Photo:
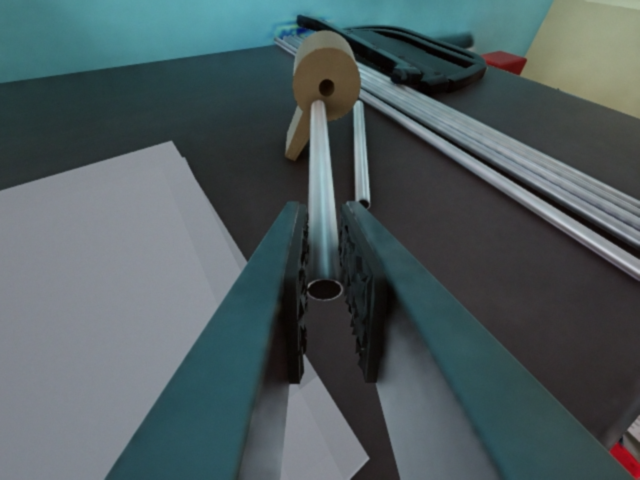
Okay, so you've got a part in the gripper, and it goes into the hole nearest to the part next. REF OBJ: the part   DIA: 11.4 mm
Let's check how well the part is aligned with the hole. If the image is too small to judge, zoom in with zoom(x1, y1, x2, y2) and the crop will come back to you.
zoom(260, 40, 360, 140)
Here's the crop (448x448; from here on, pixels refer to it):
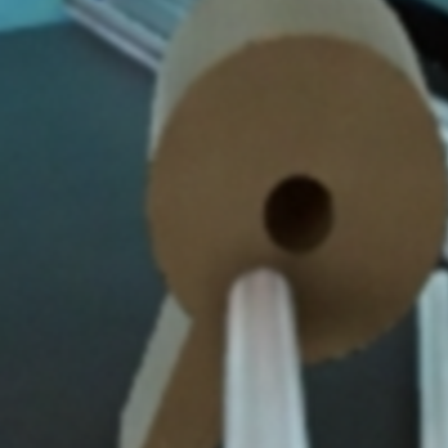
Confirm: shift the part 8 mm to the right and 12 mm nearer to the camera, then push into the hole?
No. Swing the part's rear end 7° further from the camera, pivoting on its leading end. Then make that move, and push it straight in.
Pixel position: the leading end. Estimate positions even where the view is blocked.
(260, 303)
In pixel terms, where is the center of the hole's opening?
(299, 215)
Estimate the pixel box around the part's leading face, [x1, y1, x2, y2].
[228, 267, 293, 337]
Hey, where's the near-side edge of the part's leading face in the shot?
(257, 267)
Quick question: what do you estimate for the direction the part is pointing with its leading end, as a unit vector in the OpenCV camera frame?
[-0.02, -0.69, 0.72]
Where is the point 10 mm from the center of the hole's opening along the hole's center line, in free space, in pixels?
(302, 239)
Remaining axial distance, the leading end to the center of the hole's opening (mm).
3 mm
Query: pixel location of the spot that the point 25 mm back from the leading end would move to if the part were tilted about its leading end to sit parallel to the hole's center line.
(264, 371)
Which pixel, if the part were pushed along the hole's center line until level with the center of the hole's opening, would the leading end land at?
(260, 294)
